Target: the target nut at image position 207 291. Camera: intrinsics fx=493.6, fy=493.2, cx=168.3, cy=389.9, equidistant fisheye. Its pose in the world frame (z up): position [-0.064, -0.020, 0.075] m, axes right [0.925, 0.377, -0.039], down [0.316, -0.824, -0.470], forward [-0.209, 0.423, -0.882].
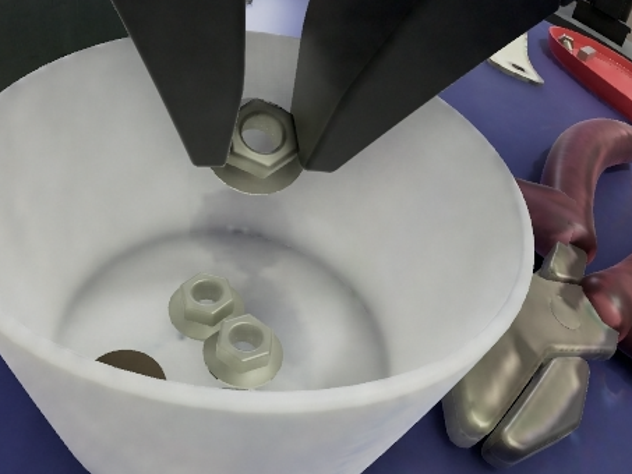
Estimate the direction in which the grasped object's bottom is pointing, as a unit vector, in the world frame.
[-0.27, 0.54, -0.80]
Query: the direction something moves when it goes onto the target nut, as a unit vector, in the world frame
[0.00, 0.00, -1.00]
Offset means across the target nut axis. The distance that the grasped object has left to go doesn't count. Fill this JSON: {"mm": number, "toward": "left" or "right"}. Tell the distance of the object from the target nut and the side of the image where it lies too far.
{"mm": 5.6, "toward": "right"}
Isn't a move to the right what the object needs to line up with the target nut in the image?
No
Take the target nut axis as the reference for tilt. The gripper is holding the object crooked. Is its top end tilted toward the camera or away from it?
toward
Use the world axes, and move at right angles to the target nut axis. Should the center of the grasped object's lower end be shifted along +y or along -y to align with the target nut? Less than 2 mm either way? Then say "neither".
-y
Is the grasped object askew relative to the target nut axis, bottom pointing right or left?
Left
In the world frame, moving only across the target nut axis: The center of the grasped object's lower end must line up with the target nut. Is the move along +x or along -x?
-x
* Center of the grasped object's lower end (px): (254, 146)
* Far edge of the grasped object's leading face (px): (261, 101)
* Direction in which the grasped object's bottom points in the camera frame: [-0.02, -0.15, 0.99]
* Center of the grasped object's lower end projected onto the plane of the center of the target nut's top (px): (239, 286)
